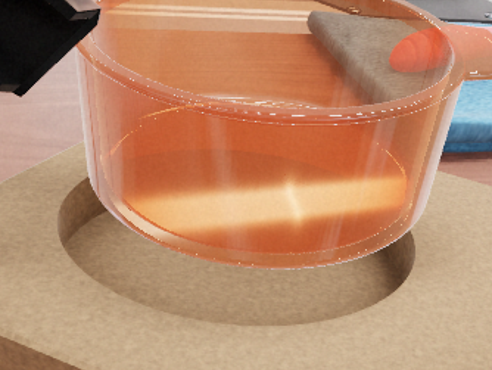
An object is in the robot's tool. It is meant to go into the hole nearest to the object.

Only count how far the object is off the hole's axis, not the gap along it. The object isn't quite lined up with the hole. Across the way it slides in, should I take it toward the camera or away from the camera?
toward

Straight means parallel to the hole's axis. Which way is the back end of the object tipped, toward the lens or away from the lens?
Toward the lens

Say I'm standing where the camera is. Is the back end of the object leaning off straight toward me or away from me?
Toward

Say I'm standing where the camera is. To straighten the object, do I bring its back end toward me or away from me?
Away

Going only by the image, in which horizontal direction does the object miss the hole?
Rightward

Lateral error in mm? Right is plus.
3.5 mm
